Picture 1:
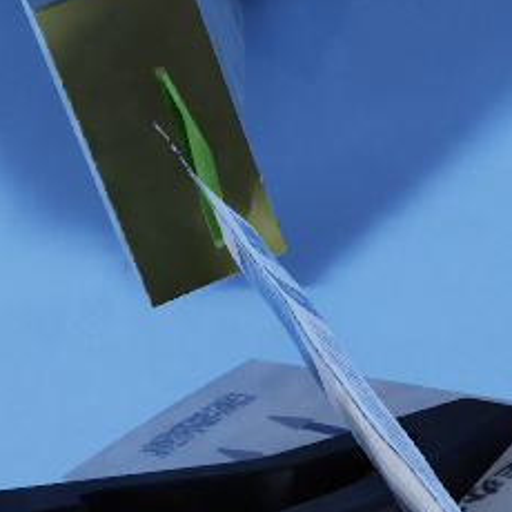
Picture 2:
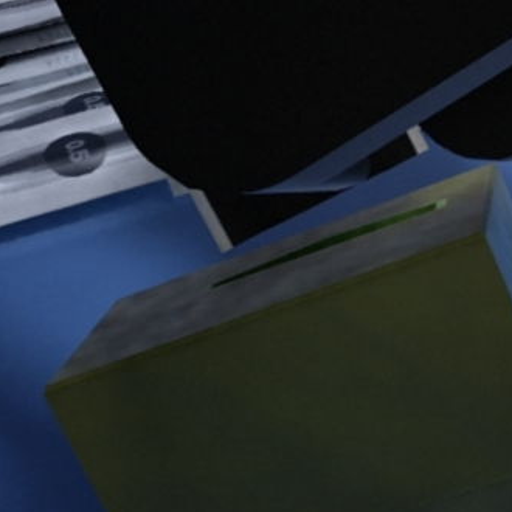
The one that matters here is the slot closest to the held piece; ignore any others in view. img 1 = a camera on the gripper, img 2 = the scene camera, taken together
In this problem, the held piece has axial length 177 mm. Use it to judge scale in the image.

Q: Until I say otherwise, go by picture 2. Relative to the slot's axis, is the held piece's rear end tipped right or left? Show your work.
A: Leading end at (325, 200)
10 mm back along its center line: (284, 121)
If it were straight, that would be at (288, 119)
The difference has a component of 5.1 px left
At about 9.27 px/mm, that's 5.1 / 9.27 = 0.6 mm
Its rear end leans asin(0.6 / 10) = 3° that way, so its leading end points right
Final answer: left
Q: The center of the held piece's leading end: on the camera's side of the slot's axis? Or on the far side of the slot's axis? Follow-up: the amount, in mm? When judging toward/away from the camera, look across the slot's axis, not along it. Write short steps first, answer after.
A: Picture 2: leading end at (325, 200), slot at (322, 244)
Picture 1: leading end at (202, 188), slot at (198, 156)
Let g be the gap along the axis, d the offset away from picture 2's camera, and s the offset to the right in picture 2
s ≈ 2.3 mm
In picture 2 it looks 4.2 mm out along the axis: 0.96 g + 0.27 d = 4.2
In picture 1 it looks -2.3 mm across the axis (right is positive): 1.0 d + 0.08 s = -2.3
Solving: g = 5.1 mm, d = -2.5 mm
Final answer: camera's side, 2.5 mm
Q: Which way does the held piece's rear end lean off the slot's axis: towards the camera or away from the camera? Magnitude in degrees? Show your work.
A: If it were straight, the held piece would be seen about 76° from end-on
It's seen about 77° from end-on
Its rear end leans 77 - 76 = 1° away from the camera, so its leading end points towards the camera
Final answer: away, 1°
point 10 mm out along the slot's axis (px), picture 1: (213, 177)
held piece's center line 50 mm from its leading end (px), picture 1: (284, 302)
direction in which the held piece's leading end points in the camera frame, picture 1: [-0.24, -0.30, 0.92]
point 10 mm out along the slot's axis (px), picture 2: (286, 165)
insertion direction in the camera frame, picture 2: [0.38, 0.90, 0.23]
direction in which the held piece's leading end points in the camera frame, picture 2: [0.43, 0.88, 0.22]
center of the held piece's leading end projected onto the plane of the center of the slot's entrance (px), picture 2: (344, 240)
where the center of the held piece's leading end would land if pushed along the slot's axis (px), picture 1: (194, 177)
